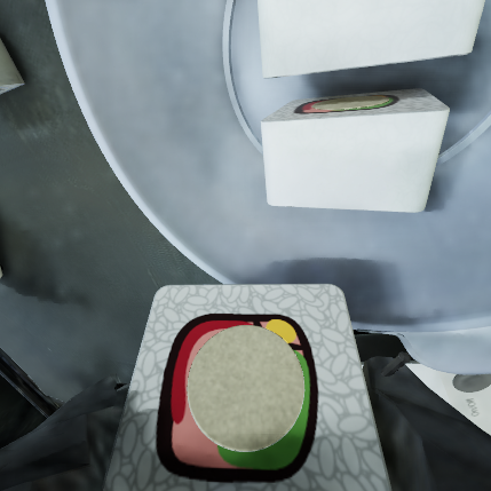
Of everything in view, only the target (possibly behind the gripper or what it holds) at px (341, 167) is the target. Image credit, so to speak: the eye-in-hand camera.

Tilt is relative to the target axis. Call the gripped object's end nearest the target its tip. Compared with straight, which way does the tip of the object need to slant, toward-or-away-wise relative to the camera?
Away from the camera
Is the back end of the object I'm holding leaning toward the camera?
No.
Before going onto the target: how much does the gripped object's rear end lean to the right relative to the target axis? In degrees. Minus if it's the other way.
21
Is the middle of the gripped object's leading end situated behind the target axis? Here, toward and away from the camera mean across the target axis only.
Yes
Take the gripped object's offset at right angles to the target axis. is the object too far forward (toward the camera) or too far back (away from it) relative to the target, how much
too far back, 19.7 mm
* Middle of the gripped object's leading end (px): (248, 229)
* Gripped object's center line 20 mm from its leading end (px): (245, 301)
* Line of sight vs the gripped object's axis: 45°
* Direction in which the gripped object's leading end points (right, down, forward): [0.03, -0.74, 0.67]
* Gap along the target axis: 10.6 mm
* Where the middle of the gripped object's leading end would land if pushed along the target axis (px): (261, 210)
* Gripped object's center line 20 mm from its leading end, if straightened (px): (212, 282)
